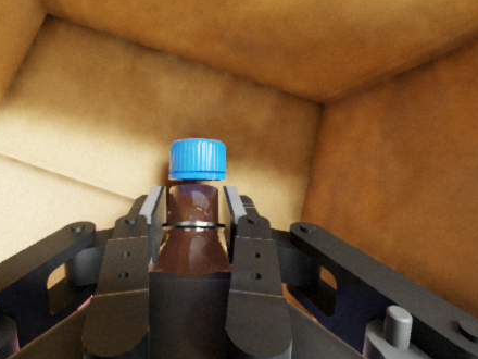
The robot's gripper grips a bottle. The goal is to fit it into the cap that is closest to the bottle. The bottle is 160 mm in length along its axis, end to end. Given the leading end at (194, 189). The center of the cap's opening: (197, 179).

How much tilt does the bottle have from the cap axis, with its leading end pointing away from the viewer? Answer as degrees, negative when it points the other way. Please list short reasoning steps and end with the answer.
If it were straight, the bottle would be seen about 90° from end-on
It's seen about 78° from end-on
Its back end leans 90 - 78 = 12° toward the viewer, so its leading end points away from the viewer
Final answer: 12
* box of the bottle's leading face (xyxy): [170, 183, 218, 194]
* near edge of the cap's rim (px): (197, 178)
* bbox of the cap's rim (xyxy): [173, 178, 222, 180]
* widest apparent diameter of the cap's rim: 49 px
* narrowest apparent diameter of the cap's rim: 2 px
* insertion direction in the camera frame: [0.01, -0.98, 0.19]
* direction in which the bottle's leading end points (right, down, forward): [0.01, -0.92, 0.40]
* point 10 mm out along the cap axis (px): (197, 199)
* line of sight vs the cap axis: 88 deg
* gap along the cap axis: 5.2 mm
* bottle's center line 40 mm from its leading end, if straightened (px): (193, 271)
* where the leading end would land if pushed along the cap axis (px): (194, 179)
